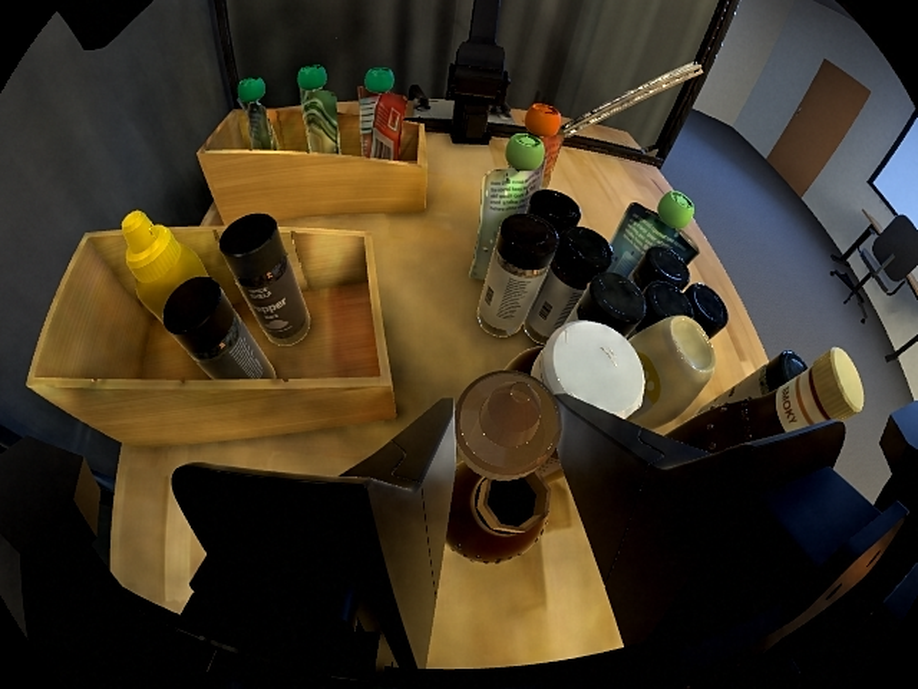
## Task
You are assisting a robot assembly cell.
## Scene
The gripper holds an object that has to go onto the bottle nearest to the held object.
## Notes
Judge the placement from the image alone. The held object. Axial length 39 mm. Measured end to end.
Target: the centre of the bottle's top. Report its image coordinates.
[518, 497]
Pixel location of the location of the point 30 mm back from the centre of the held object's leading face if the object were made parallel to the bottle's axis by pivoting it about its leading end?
[531, 396]
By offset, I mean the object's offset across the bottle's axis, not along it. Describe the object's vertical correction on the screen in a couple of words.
Move it down
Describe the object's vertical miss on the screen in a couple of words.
Too far up
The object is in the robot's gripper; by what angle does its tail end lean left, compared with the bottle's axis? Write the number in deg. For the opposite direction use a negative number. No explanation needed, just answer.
7.7
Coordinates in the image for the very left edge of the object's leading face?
[454, 433]
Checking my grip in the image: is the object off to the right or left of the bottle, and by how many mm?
Left, 9 mm
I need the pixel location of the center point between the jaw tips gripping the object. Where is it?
[496, 413]
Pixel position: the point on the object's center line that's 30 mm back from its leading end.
[515, 404]
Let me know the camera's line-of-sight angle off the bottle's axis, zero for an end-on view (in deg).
16.9°
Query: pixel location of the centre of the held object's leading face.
[503, 433]
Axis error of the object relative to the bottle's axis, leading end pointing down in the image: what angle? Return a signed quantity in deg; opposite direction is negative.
-3.6
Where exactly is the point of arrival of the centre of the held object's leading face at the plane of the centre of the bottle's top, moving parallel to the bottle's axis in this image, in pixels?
[492, 446]
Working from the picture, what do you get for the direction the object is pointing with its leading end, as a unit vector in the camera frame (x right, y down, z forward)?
[0.02, 0.45, 0.89]
